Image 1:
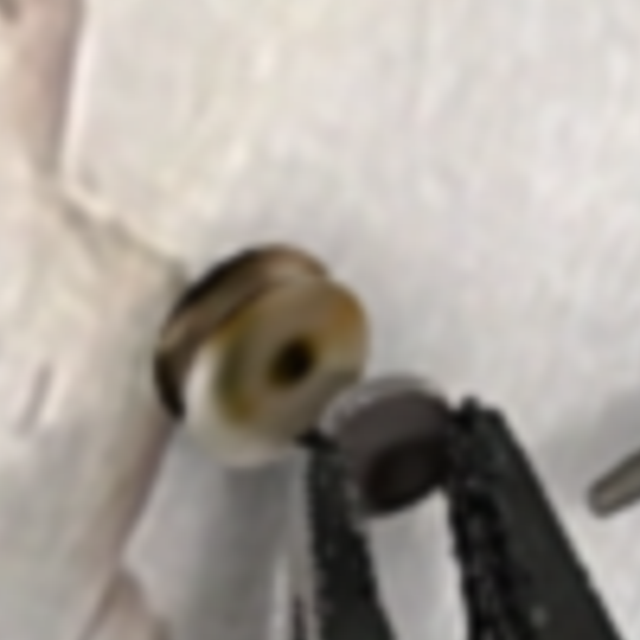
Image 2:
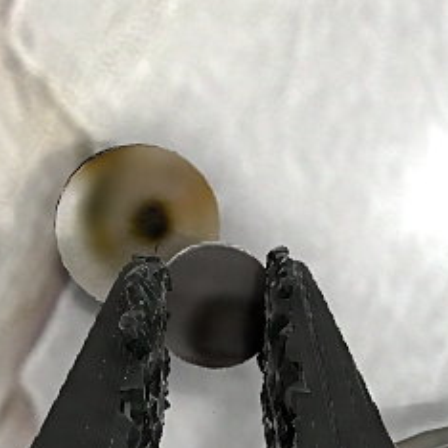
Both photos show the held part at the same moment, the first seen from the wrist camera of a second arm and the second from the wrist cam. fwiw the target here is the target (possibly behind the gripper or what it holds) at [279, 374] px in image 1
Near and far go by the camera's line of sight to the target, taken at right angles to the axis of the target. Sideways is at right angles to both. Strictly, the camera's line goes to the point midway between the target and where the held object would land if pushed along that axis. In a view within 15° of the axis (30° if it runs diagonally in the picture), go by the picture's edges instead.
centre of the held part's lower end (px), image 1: (381, 435)
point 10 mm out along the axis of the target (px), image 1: (322, 419)
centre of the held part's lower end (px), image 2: (215, 302)
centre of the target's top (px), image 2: (139, 228)
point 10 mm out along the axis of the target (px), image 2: (150, 236)
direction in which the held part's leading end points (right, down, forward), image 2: [0.07, 0.04, 1.00]
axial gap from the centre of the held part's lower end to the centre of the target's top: 6 mm
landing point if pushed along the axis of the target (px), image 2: (205, 294)
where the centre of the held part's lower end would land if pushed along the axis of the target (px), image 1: (358, 411)

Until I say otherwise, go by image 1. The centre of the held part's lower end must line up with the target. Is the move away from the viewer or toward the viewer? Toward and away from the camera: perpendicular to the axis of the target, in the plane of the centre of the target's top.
toward

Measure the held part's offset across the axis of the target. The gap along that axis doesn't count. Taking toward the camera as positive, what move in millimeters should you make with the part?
13 mm

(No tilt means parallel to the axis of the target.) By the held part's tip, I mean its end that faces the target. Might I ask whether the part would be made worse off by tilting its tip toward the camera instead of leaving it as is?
No

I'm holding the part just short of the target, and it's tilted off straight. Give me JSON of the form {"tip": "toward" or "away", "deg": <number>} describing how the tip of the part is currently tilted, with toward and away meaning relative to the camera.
{"tip": "away", "deg": 8}

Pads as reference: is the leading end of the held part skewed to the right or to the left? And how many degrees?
Hard to tell from this view: probably between 17° left and 24° right. I'd look again from closer, or from another side.

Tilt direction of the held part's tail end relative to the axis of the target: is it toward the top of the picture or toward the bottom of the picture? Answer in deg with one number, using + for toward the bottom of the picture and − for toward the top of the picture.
+11

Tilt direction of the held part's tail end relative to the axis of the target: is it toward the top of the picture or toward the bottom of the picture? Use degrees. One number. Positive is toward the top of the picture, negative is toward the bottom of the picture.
-11

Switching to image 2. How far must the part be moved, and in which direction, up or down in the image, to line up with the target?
10 mm up

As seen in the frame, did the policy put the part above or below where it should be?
Below

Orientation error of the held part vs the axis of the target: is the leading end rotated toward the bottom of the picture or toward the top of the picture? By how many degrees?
down, 1°
